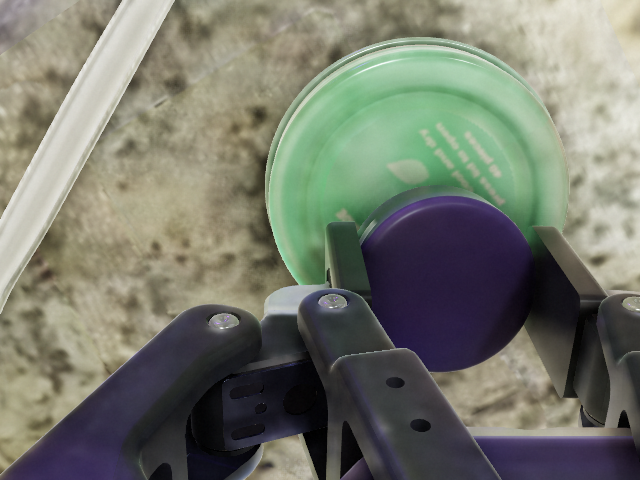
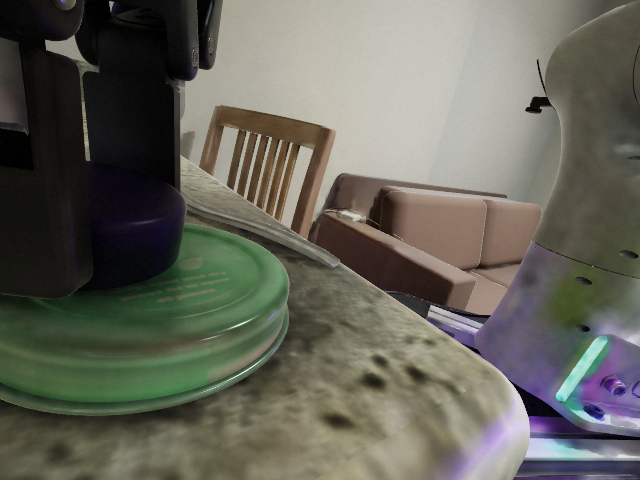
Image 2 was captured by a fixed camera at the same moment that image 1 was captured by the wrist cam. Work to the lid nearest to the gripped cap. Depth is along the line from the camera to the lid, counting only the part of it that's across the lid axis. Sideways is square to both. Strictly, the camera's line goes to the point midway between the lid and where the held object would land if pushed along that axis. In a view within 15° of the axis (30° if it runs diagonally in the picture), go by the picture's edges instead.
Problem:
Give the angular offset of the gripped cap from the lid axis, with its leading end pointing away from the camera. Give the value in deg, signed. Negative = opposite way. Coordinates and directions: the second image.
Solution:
+6

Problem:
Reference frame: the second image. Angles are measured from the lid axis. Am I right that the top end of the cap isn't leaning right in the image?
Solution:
No

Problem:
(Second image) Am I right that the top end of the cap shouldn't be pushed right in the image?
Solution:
Yes
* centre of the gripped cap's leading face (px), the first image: [432, 269]
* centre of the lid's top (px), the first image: [419, 205]
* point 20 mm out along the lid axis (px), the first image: [430, 235]
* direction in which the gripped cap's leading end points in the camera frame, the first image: [-0.06, -0.26, 0.96]
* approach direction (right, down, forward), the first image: [0.01, -0.35, 0.94]
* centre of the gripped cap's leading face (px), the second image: [88, 244]
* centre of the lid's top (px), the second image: [157, 260]
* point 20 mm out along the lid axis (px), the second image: [161, 184]
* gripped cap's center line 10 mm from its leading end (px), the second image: [90, 205]
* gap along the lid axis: 3.3 mm
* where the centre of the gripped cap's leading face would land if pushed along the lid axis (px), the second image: [89, 256]
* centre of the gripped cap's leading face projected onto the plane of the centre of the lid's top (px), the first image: [430, 263]

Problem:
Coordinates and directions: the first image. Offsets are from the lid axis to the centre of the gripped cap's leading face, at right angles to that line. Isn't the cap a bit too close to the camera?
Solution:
No

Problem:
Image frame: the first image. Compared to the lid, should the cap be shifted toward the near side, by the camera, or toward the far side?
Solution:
Toward the near side, 14.7 mm.
